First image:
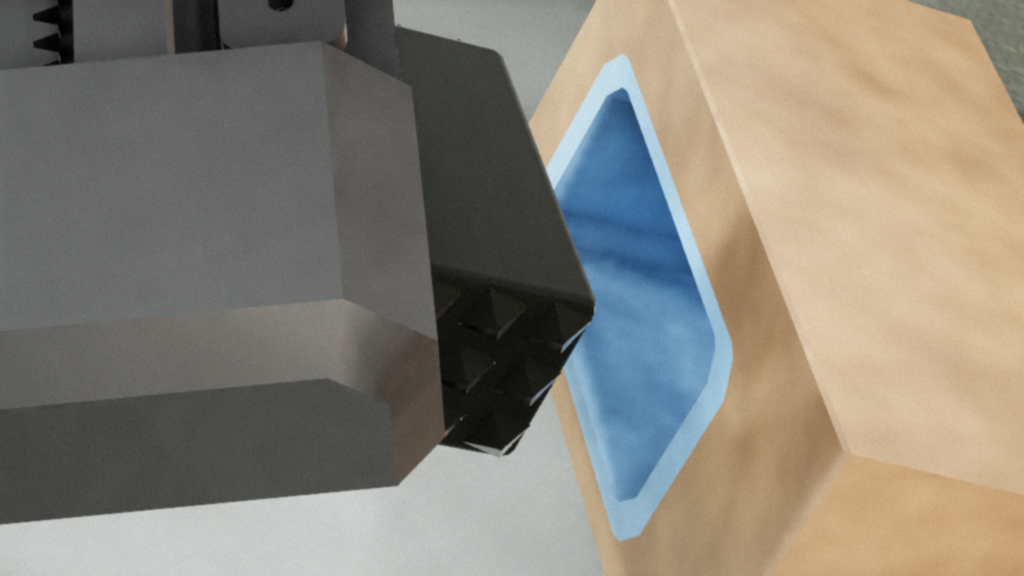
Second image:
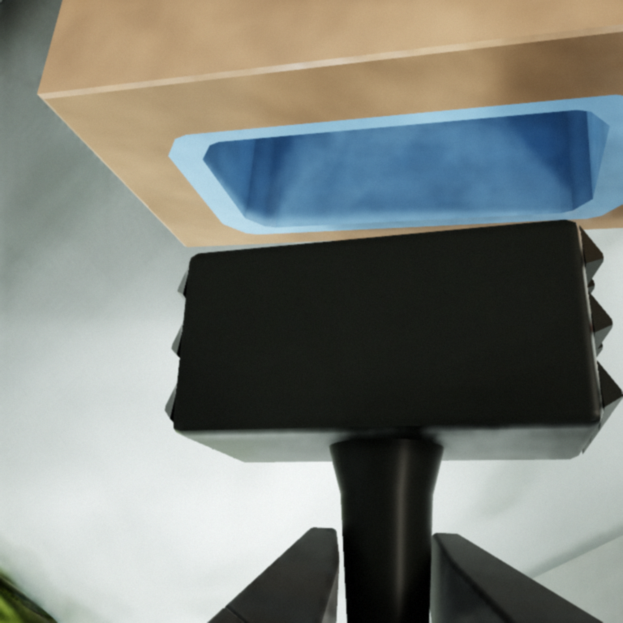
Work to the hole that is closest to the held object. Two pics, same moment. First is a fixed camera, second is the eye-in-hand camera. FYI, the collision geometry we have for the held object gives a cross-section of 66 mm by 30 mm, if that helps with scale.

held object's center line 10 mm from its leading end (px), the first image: (447, 235)
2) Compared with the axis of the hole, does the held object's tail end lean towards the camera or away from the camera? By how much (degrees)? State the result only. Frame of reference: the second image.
0°
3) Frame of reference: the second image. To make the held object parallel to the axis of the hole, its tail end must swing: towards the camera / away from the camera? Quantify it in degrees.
0°
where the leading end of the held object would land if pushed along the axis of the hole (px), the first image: (620, 277)
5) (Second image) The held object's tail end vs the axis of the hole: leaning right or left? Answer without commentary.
right
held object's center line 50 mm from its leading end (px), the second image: (387, 587)
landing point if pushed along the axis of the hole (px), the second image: (388, 178)
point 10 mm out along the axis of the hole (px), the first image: (560, 272)
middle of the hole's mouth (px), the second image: (398, 179)
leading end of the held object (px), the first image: (508, 249)
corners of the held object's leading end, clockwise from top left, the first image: (503, 45), (605, 311), (514, 466), (423, 194)
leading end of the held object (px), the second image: (384, 272)
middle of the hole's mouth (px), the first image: (620, 288)
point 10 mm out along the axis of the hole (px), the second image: (396, 228)
